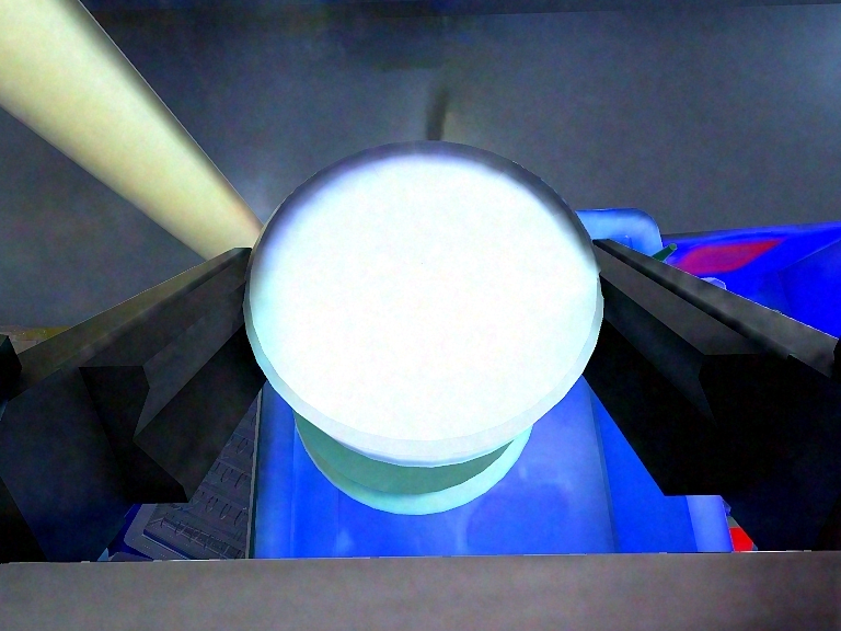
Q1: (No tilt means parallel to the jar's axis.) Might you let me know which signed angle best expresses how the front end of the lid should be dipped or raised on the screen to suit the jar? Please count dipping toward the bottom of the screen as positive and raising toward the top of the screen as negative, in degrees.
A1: -9°

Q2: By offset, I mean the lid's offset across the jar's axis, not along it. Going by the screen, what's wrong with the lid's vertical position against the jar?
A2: It's high

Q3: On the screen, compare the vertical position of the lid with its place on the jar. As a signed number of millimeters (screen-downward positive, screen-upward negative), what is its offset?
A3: -9.4 mm

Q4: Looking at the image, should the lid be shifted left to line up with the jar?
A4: Yes

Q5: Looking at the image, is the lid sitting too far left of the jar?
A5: No
